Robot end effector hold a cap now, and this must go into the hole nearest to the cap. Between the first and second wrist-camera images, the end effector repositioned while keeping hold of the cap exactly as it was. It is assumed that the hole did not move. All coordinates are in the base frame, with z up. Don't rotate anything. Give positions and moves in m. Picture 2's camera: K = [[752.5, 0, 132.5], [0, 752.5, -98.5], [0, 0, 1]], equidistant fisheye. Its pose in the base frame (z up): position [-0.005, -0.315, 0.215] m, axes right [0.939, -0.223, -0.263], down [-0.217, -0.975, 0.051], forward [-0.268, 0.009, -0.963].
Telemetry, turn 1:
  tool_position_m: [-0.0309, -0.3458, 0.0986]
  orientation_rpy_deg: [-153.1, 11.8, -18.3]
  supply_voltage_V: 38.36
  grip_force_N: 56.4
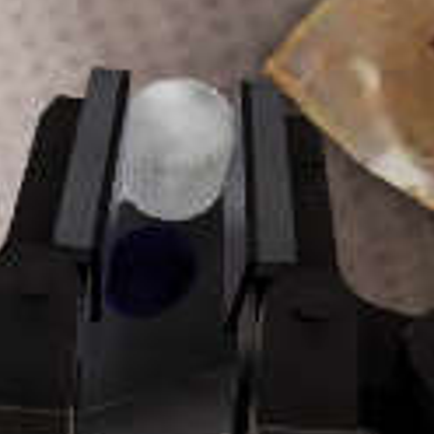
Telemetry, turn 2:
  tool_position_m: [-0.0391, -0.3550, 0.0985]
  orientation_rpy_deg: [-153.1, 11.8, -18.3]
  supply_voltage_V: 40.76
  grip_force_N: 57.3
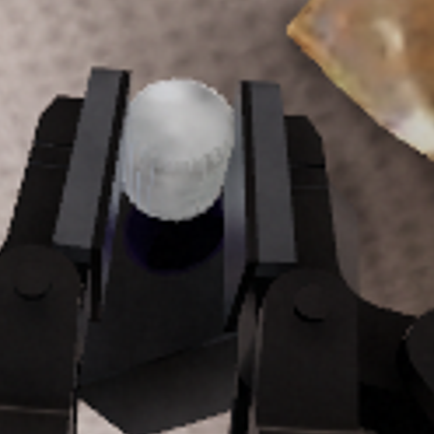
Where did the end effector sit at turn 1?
[-0.0309, -0.3458, 0.0986]

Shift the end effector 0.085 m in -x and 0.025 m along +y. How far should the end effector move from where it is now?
[-0.0850, 0.0250, 0.0000]

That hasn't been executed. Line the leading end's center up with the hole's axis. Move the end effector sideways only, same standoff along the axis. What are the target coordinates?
[-0.0397, -0.3587, 0.1042]
